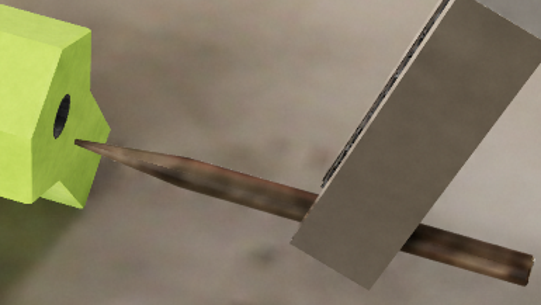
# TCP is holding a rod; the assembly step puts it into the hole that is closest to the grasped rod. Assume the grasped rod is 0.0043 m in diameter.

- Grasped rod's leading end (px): (75, 141)
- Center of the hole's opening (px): (61, 116)
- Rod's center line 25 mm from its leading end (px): (245, 190)
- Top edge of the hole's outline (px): (67, 96)
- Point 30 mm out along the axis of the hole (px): (267, 174)
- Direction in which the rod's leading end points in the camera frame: [-0.95, -0.26, 0.17]
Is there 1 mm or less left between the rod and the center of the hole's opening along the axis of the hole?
No
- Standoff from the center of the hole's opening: 3 mm
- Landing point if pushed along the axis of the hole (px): (56, 136)
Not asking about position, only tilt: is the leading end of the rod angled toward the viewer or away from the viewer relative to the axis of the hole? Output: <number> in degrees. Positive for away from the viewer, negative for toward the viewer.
1
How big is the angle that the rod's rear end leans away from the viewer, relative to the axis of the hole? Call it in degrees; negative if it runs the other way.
-1
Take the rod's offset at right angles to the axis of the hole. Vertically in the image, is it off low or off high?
Low
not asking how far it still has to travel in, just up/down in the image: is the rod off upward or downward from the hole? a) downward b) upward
a
